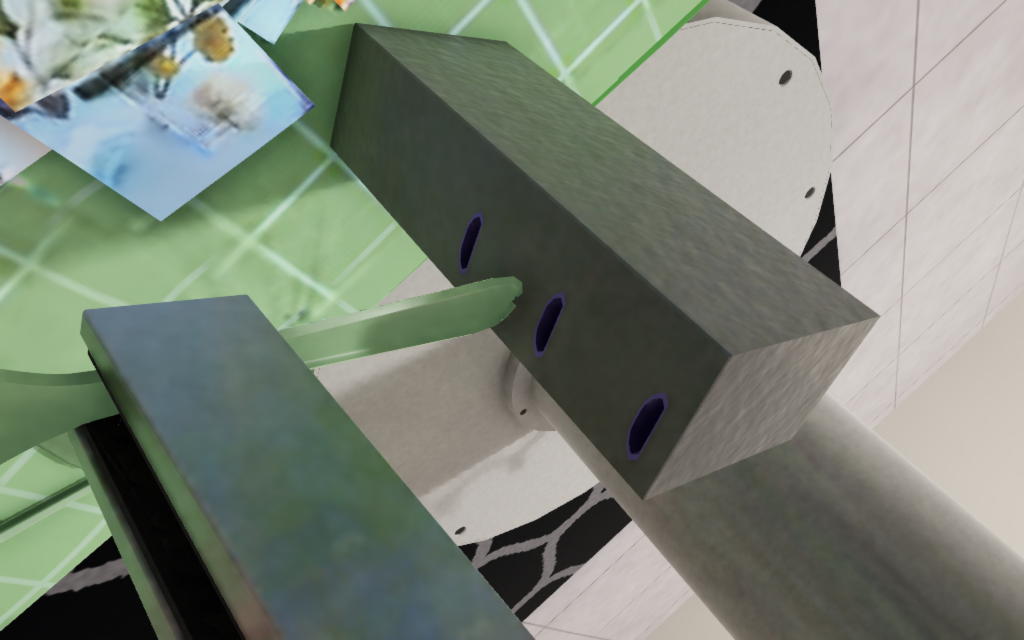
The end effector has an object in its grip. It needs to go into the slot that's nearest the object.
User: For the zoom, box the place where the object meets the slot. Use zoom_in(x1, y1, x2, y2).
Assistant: zoom_in(270, 90, 620, 440)
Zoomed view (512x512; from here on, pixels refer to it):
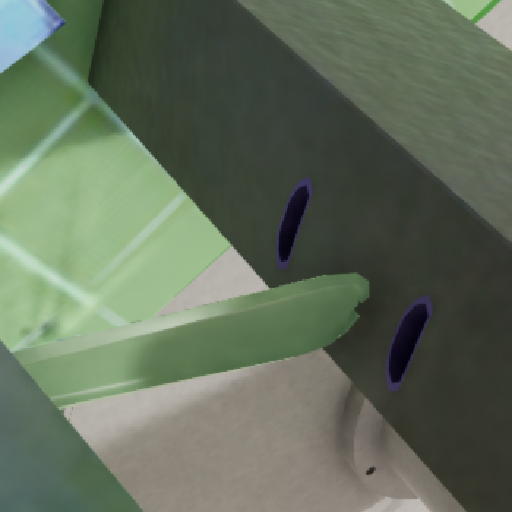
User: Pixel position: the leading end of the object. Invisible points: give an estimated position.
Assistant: (359, 302)
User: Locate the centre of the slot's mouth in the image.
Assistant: (405, 341)
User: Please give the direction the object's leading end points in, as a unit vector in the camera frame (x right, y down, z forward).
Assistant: [0.63, -0.17, 0.76]
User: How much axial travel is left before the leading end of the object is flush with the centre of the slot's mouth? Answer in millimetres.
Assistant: 9.0 mm
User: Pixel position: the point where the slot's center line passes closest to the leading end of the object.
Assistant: (363, 349)
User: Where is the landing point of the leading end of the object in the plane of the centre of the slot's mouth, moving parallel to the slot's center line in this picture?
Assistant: (402, 296)
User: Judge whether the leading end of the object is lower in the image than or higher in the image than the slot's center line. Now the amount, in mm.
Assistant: 7.2 mm higher
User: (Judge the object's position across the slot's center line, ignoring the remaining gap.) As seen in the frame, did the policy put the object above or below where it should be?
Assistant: Above
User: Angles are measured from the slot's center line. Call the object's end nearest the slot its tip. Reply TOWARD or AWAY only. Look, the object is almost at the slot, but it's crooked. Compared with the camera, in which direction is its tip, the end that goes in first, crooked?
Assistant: AWAY
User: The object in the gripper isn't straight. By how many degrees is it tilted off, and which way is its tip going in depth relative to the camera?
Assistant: 11°, tip away from the camera
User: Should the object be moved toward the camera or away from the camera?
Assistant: away from the camera
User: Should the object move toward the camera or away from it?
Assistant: away
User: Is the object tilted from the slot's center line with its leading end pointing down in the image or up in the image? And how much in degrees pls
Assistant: 4° up
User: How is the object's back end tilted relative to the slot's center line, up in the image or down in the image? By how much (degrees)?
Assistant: 4° down
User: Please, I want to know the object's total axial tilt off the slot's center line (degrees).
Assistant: 11
